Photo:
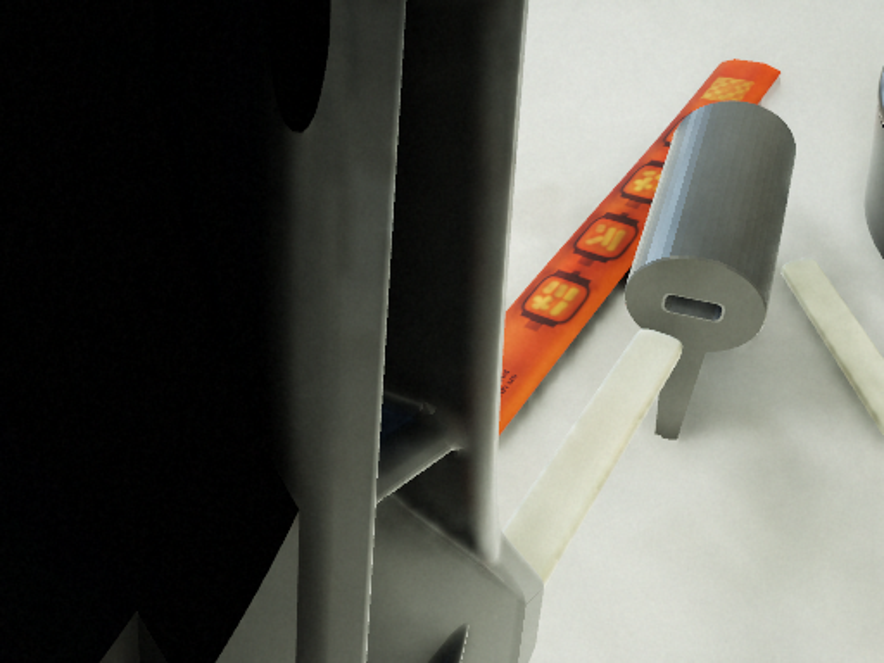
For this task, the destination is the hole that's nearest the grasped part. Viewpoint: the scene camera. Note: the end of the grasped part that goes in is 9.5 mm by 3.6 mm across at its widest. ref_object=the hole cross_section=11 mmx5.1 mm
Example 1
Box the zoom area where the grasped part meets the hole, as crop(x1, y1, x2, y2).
crop(520, 280, 770, 530)
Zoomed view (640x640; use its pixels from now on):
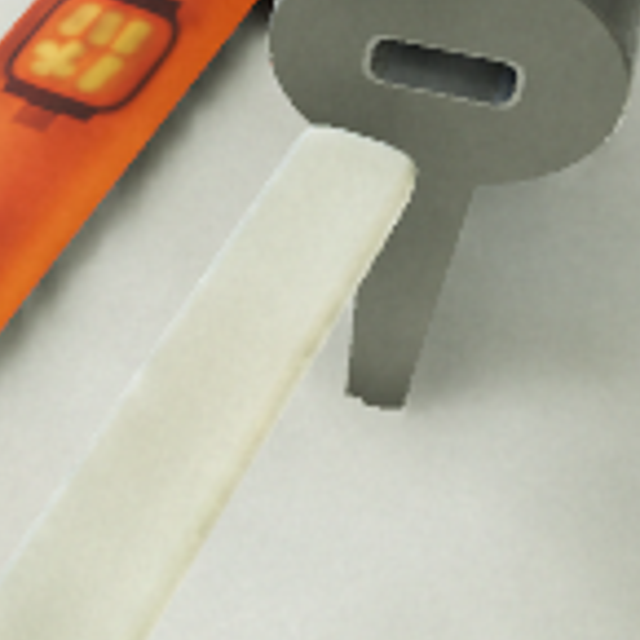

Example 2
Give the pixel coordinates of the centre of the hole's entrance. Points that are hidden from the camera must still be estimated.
(442, 72)

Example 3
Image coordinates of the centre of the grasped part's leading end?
(365, 148)

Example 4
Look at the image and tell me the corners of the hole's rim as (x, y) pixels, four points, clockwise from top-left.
(375, 35), (520, 65), (509, 108), (367, 78)

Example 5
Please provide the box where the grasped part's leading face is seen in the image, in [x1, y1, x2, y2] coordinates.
[307, 111, 425, 185]

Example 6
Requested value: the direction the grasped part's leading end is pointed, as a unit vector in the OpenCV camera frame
[0.53, -0.56, 0.64]

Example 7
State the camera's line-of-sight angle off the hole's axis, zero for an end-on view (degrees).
49

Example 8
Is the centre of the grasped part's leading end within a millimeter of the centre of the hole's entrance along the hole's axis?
No

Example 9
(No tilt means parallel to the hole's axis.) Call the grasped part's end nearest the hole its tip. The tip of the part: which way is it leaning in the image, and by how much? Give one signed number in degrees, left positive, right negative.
-11°

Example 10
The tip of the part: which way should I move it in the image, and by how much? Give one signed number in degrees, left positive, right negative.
11°

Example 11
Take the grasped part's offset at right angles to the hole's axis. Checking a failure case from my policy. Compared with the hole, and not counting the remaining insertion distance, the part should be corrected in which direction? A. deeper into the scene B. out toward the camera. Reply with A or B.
B

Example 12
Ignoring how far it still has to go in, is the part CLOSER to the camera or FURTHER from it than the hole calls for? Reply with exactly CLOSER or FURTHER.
FURTHER

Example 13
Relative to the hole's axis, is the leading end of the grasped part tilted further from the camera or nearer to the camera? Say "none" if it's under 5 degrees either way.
Further
